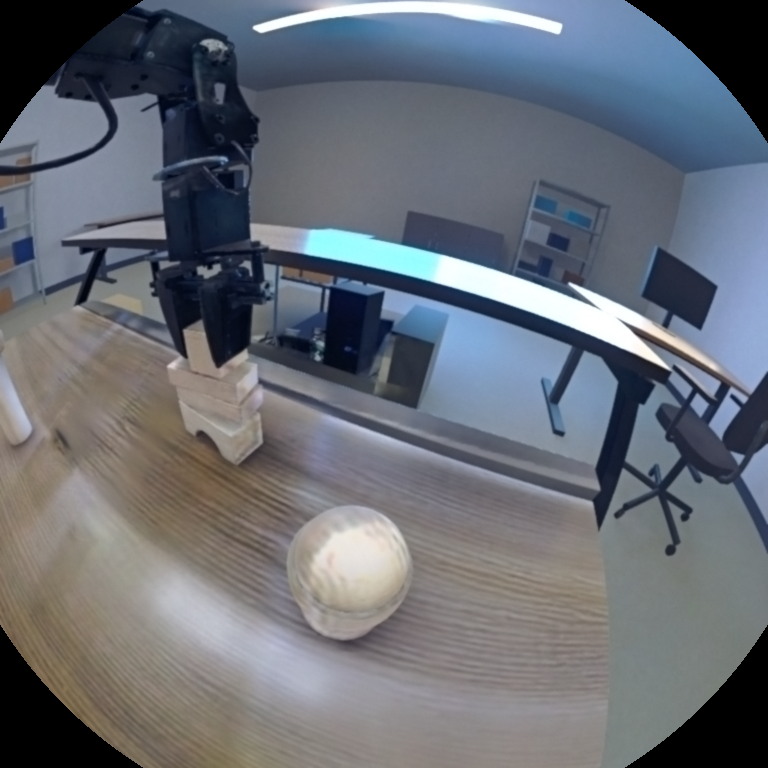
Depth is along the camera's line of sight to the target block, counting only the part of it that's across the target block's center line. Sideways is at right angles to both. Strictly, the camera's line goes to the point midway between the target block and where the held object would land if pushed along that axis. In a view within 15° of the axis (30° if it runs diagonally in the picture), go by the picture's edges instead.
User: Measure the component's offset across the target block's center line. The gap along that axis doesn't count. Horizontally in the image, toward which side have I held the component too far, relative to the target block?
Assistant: The right.
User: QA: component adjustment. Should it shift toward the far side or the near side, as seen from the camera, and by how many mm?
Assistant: Far side, 8.3 mm
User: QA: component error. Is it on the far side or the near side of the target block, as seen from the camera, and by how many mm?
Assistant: Near side, 8.3 mm
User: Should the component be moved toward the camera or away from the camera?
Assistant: away from the camera
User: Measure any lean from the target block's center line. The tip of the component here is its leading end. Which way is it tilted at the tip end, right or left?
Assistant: right
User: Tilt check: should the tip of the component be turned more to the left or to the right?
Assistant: left
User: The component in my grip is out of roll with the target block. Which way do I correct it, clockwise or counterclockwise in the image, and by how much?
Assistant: Counterclockwise, by 8.0°.
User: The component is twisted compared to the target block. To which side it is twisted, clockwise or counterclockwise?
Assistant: Clockwise
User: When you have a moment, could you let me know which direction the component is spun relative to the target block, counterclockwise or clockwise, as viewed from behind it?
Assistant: Clockwise
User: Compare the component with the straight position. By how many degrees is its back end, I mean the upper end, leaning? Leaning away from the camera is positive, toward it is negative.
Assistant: +3.6°
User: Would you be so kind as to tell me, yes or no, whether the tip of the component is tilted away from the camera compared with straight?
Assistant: No
